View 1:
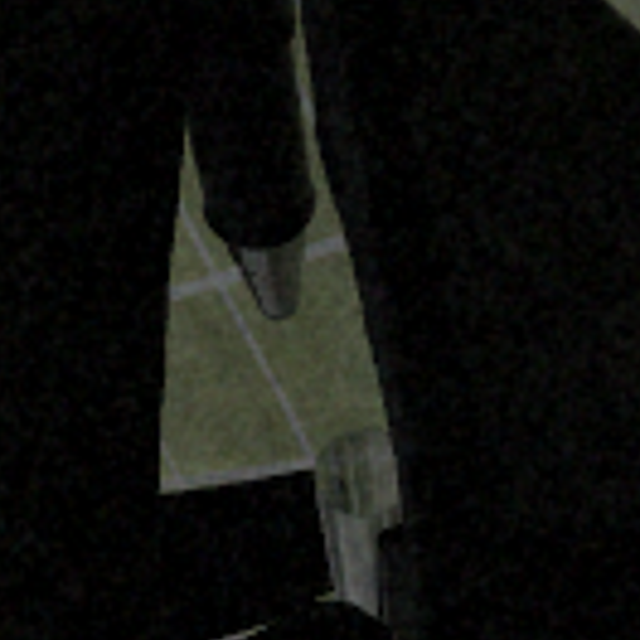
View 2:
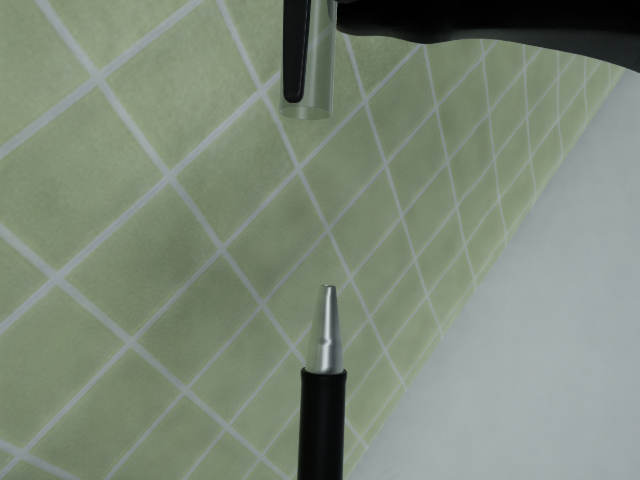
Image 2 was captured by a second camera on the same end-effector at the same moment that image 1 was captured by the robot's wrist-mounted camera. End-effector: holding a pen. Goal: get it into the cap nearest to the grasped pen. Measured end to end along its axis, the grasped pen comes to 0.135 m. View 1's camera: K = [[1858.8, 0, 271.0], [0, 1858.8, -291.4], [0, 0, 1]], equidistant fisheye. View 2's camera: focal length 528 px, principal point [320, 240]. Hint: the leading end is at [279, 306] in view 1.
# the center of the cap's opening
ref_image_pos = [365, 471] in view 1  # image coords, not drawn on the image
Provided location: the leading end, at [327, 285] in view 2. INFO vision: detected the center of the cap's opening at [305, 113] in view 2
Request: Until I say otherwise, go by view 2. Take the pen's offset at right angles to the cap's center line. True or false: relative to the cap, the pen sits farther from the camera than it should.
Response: True
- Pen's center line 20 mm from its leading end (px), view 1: [253, 169]
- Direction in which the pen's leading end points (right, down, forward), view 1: [0.10, 0.75, 0.66]
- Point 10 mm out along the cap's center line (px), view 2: [302, 168]
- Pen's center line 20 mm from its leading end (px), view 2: [322, 395]
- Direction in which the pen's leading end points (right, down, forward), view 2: [0.04, -1.00, 0.02]
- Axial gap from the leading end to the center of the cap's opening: 30.9 mm
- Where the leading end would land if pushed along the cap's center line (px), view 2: [334, 116]
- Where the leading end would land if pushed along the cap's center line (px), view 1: [307, 467]
